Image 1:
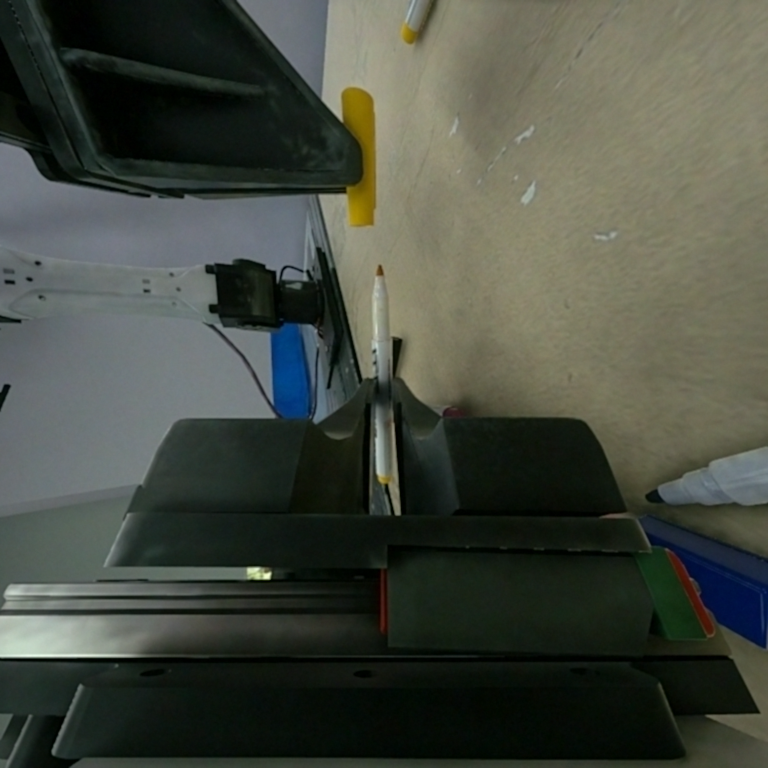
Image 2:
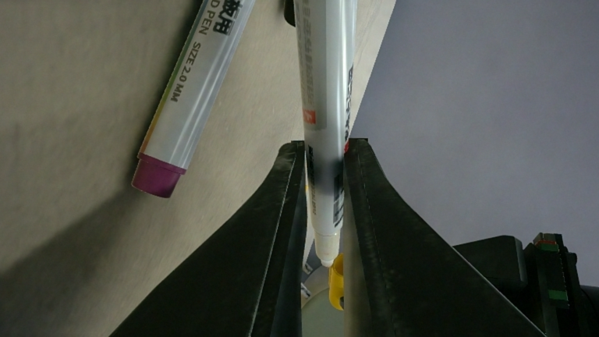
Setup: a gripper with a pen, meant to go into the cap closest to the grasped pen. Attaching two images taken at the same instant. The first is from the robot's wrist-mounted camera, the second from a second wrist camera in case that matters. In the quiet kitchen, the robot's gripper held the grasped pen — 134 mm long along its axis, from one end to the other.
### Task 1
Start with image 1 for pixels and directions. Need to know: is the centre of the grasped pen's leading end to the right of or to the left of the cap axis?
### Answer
right

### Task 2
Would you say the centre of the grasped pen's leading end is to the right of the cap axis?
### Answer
yes

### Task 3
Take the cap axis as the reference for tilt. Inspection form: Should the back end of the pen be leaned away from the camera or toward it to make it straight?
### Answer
The back end should be leaned 2.3° toward the camera.

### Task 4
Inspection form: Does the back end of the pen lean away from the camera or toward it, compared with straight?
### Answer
The back end leans 2.3° away from the camera.

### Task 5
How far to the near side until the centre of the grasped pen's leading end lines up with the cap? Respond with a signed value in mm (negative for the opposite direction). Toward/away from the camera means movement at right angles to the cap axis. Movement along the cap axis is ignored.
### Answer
-7

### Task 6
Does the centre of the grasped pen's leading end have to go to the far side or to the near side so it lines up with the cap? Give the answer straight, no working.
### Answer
far side

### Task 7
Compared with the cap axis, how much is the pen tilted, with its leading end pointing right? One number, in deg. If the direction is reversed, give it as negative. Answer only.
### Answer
-0.8
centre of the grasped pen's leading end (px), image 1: (379, 264)
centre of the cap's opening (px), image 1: (361, 226)
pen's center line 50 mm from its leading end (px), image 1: (382, 367)
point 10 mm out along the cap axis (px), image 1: (362, 251)
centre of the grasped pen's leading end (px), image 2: (327, 266)
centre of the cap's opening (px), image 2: (345, 265)
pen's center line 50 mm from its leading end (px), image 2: (326, 191)
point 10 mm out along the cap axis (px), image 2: (346, 255)
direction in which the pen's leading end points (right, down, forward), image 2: [0.05, 0.60, 0.80]
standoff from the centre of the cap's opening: 15 mm
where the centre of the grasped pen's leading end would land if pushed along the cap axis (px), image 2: (326, 280)
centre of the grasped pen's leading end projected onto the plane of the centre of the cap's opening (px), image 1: (379, 225)
